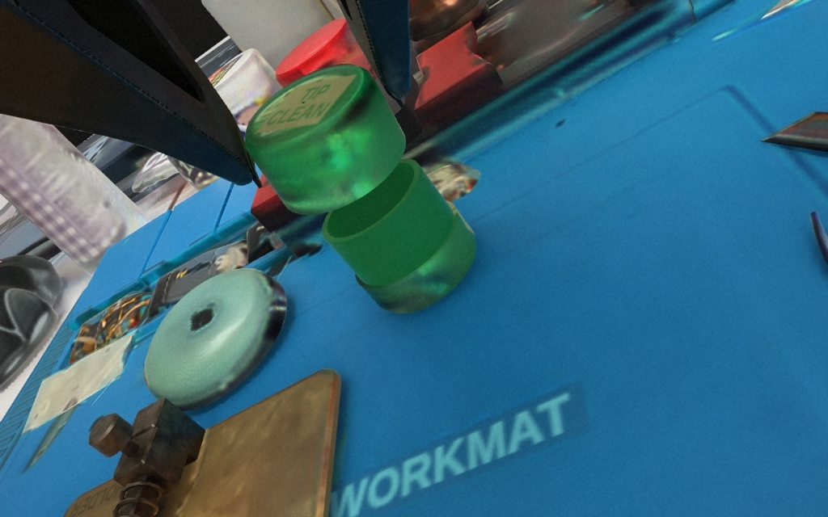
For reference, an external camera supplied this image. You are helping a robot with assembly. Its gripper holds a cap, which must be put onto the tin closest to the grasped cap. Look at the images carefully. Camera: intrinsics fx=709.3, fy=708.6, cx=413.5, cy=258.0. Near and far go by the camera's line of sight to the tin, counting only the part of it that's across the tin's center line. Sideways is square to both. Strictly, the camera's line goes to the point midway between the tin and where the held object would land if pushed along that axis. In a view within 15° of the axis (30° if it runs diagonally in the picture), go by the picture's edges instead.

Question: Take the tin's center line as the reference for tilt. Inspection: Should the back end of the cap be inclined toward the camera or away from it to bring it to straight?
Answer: The back end should be inclined 8° away from the camera.
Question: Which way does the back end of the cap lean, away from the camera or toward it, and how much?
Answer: Toward the camera, 8 degrees.
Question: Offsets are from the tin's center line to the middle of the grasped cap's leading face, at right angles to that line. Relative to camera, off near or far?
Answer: Far
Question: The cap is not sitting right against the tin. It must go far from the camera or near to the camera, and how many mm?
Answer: Near to the camera, by 2.1 mm.
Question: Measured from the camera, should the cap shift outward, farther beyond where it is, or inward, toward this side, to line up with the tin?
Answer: Inward
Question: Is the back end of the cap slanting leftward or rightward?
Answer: It slants rightward.
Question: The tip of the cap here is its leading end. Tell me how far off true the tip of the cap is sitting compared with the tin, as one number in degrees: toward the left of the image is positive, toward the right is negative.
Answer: 7°
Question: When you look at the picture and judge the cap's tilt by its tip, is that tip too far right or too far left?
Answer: The tip is too far left.
